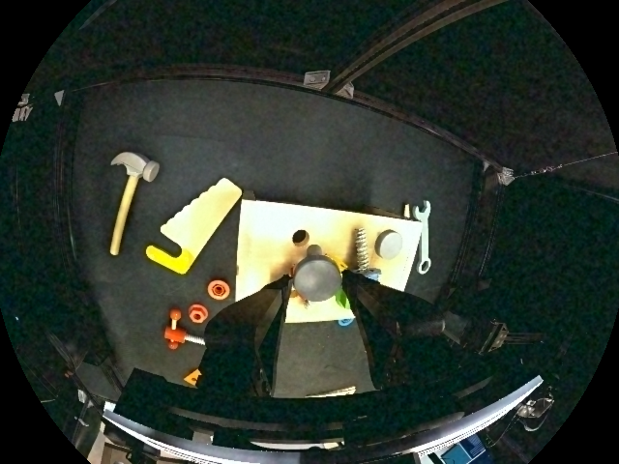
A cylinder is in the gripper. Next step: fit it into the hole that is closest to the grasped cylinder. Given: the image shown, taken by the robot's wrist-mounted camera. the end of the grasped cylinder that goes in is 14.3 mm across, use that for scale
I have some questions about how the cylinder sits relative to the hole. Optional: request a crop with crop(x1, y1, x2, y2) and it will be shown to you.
crop(260, 190, 360, 290)
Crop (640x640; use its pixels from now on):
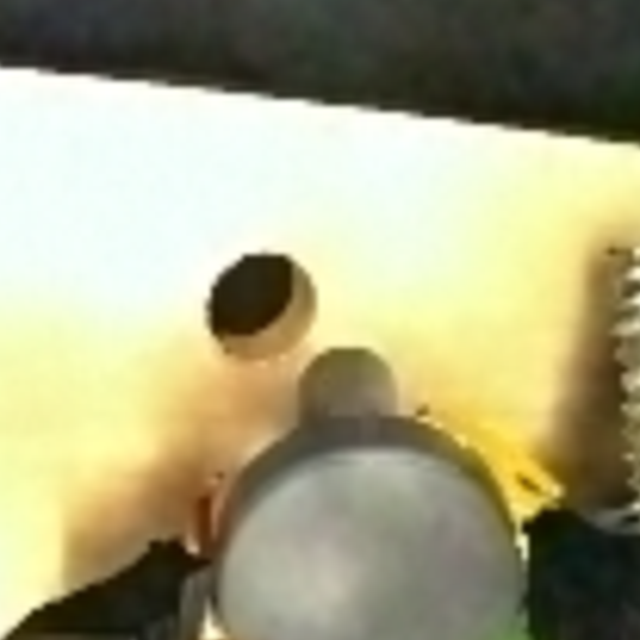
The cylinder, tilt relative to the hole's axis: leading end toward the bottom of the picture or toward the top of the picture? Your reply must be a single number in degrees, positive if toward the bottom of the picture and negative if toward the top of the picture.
-1
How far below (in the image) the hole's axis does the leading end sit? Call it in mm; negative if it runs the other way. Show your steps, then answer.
Leading end at (347, 392), hole at (262, 307)
Gap along the axis ≈ 11.3 mm
Pushed straight in, it lands at (323, 365)
Its miss has a component of 64.6 px toward the bottom of the picture
Scale that way ≈ 6.61 px/mm
Offset = 64.6 / 6.61 = 9.8 mm
Final answer: 9.8
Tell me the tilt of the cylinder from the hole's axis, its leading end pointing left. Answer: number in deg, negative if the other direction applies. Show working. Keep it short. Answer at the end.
Leading end at (347, 392)
50 mm back along its center line: (367, 571)
If it were straight, that would be at (494, 551)
The difference has a component of 121.6 px left
At about 8.87 px/mm, that's 121.6 / 8.87 = 13.7 mm
Its back end leans asin(13.7 / 50) = 16° that way, so its leading end points right
Final answer: -16
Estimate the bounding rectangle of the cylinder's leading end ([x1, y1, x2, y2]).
[296, 344, 398, 438]
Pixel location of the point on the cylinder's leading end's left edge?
(296, 392)
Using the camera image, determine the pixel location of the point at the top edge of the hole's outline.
(262, 251)
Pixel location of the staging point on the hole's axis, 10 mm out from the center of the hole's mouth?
(282, 328)
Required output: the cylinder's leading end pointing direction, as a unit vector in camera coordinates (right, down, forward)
[-0.02, -0.30, 0.96]
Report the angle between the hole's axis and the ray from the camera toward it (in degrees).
23°
